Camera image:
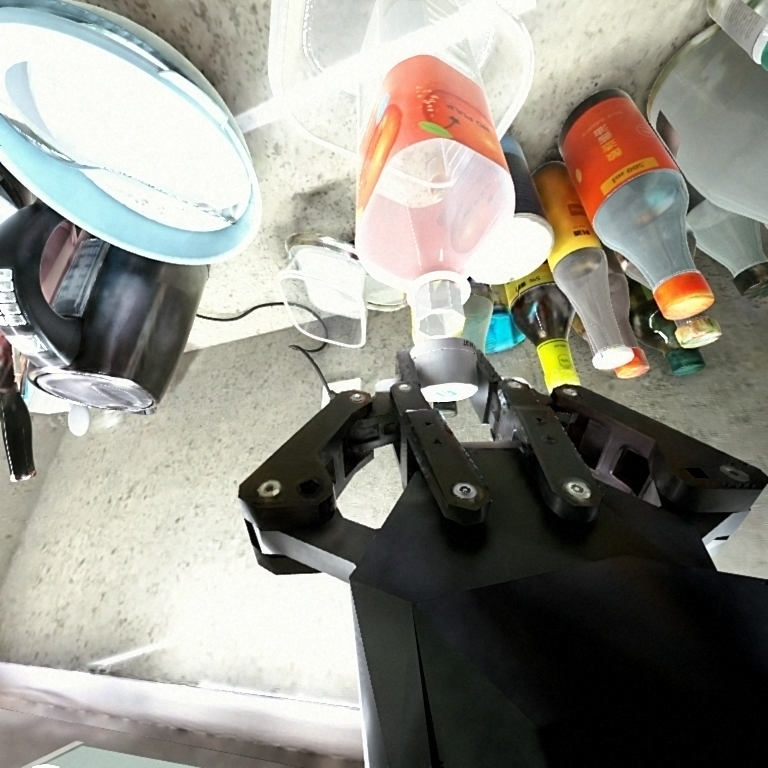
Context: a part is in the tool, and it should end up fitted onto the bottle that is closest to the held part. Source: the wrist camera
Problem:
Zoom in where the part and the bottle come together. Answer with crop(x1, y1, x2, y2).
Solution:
crop(370, 260, 520, 410)
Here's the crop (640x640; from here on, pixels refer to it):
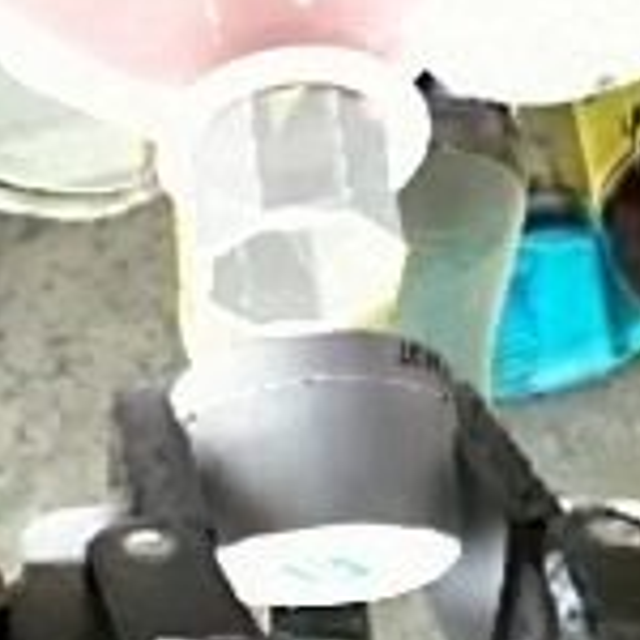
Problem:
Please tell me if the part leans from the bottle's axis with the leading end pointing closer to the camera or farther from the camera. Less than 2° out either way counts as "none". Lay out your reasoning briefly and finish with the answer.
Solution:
If it were straight, the part would be seen about 60° from end-on
It's seen about 68° from end-on
Its tail end leans 68 - 60 = 8° farther from the camera, so its leading end points closer to the camera
So: closer
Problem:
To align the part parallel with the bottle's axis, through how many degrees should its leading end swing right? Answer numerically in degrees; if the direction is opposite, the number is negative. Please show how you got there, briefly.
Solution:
Leading end at (309, 386)
20 mm back along its center line: (325, 553)
If it were straight, that would be at (327, 544)
The difference has a component of 3.3 px left
At about 9.28 px/mm, that's 3.3 / 9.28 = 0.4 mm
Its tail end leans asin(0.4 / 20) = 1° that way, so its leading end points right
So: -1
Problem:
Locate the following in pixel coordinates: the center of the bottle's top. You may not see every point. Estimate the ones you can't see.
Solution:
(295, 276)
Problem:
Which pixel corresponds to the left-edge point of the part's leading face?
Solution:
(172, 402)
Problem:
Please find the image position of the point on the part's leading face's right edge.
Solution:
(451, 370)
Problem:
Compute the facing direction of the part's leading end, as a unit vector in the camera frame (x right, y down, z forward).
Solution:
[-0.04, -0.96, 0.29]
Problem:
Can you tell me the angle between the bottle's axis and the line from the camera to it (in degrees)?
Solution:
55°
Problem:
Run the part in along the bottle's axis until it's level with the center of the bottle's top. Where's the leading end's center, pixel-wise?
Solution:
(296, 278)
